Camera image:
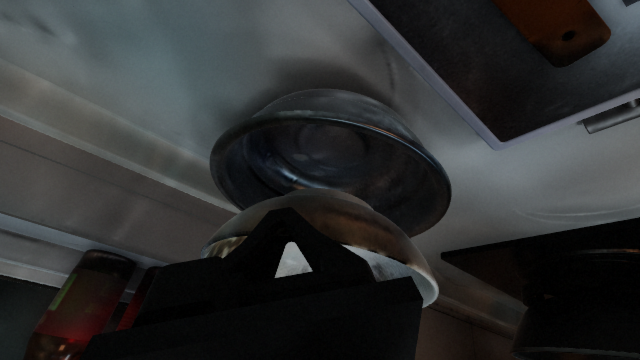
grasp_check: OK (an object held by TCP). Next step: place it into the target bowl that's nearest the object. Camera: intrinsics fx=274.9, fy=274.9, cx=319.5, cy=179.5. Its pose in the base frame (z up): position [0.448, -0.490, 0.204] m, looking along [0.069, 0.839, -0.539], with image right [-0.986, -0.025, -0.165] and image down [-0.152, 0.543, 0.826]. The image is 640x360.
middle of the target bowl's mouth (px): (324, 202)
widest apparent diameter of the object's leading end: 101 px
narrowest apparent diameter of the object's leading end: 49 px
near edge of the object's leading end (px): (331, 189)
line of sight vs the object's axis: 62°
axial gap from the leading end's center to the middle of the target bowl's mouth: 20 mm
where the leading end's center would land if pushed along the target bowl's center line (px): (329, 197)
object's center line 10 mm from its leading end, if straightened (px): (324, 226)
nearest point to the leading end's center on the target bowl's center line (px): (321, 220)
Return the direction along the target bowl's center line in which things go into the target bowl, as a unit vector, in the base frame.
[0.00, 0.00, -1.00]
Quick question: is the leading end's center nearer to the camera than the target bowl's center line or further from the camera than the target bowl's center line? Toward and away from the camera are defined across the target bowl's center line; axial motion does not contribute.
nearer
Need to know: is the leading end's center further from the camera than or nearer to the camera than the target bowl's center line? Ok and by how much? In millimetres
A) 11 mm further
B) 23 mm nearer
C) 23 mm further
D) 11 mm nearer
D
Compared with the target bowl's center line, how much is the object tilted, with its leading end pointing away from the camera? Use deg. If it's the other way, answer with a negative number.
+3
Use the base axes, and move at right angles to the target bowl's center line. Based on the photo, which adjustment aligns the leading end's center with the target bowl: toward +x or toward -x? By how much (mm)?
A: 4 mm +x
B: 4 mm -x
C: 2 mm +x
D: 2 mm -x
A
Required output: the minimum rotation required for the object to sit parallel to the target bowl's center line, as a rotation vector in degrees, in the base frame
[-3, 1, 0]
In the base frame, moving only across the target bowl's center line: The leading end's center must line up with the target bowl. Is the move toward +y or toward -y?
+y
